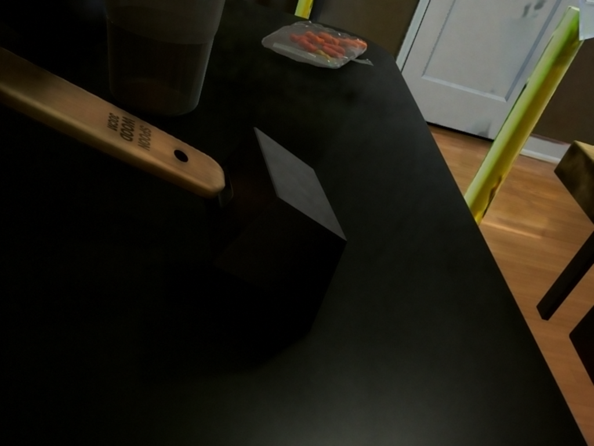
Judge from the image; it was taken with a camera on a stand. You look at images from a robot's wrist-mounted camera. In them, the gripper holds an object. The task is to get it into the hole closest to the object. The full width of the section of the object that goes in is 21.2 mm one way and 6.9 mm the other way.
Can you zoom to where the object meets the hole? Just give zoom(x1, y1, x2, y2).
zoom(60, 30, 290, 260)
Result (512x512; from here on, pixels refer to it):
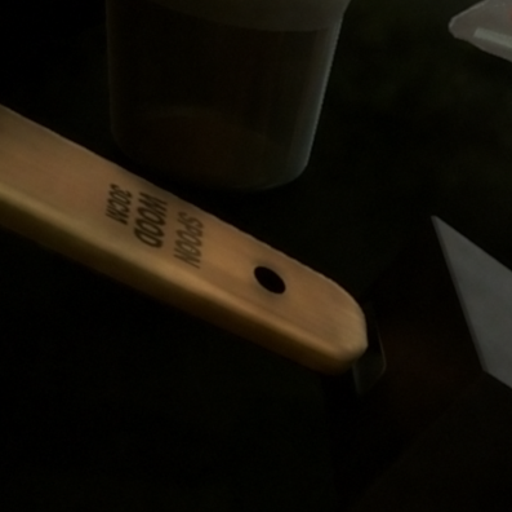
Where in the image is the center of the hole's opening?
(364, 347)
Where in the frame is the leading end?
(359, 344)
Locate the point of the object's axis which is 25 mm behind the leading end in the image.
(235, 281)
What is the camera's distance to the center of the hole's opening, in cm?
20.1 cm
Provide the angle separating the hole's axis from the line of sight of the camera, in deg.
66
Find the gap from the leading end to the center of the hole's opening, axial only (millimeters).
1
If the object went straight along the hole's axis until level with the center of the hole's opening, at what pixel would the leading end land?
(364, 347)
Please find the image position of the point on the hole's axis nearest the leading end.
(359, 344)
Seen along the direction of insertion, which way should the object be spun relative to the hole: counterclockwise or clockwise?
It should be spun counterclockwise.
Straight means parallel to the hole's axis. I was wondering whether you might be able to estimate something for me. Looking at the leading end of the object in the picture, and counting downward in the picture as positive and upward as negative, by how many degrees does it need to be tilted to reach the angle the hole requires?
+4°
